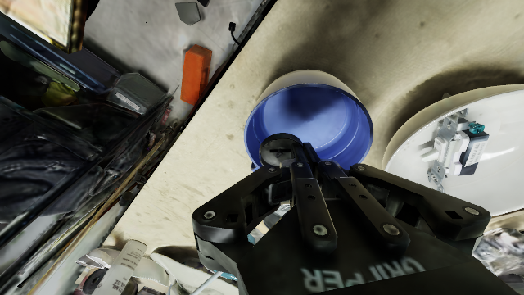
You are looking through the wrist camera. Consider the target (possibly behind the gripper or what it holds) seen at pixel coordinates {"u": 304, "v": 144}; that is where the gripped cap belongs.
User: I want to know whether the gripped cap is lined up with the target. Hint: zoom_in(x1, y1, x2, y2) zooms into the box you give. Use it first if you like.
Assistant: zoom_in(130, 15, 410, 295)
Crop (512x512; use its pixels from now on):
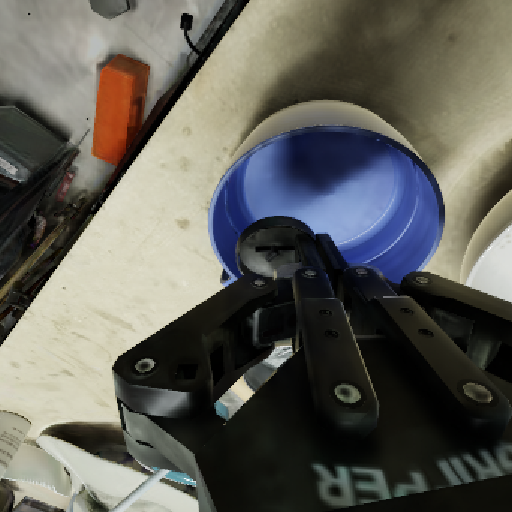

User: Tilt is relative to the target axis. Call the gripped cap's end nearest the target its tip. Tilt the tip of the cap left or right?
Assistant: Right

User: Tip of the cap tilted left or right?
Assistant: Left

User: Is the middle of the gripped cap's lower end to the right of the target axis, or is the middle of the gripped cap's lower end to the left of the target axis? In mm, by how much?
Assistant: 19.9 mm left

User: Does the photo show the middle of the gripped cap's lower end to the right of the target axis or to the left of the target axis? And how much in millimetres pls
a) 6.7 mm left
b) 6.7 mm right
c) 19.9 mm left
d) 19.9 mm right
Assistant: c

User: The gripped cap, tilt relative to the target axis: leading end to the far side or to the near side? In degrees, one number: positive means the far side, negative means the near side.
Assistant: -1.3

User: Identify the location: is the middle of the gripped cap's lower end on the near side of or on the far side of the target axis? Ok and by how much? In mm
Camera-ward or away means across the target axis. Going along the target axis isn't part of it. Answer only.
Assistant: 2.3 mm to the far side
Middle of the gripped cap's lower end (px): (276, 247)
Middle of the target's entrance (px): (319, 237)
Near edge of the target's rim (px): (326, 131)
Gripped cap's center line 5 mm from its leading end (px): (277, 254)
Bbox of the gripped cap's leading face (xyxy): [235, 214, 316, 276]
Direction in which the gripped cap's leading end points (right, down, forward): [-0.01, -0.64, 0.77]
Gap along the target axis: 5.6 mm
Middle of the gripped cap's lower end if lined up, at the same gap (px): (319, 244)
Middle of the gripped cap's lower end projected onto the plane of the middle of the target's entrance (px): (276, 240)
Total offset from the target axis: 20.0 mm
